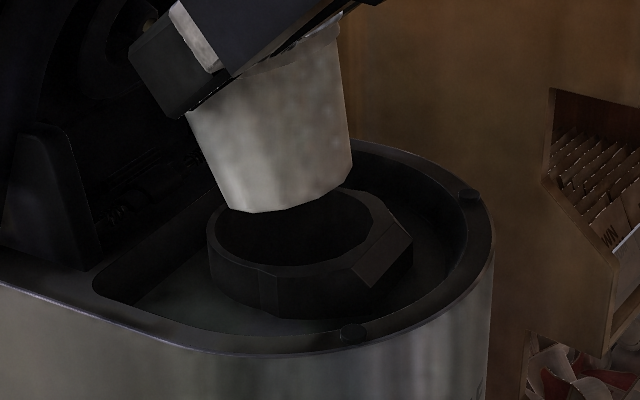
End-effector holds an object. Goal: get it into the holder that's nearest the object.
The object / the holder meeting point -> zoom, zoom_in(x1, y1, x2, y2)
zoom_in(110, 0, 410, 300)
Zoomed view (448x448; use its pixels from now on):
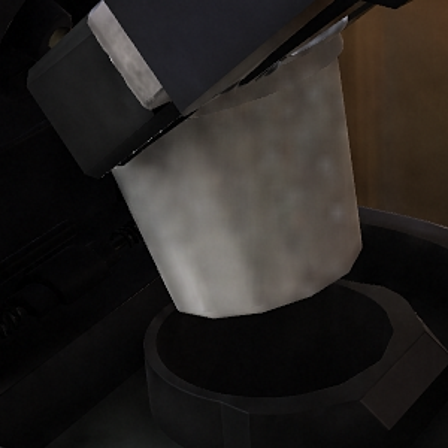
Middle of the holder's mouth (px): x=274, y=334
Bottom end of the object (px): x=266, y=274
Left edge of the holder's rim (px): x=156, y=341
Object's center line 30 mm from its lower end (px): x=223, y=126
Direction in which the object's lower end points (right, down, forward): [0.24, 0.89, 0.39]
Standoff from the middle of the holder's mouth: 13.3 mm
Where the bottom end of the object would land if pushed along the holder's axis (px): x=269, y=334

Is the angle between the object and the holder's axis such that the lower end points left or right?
Right

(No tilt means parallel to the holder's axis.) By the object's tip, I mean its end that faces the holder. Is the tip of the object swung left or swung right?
It's swung right.

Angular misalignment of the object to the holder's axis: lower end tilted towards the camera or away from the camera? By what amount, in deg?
Towards, 7°

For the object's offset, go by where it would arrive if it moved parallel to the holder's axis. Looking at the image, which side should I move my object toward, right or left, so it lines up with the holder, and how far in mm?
Right, 0.9 mm

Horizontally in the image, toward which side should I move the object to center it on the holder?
The right.
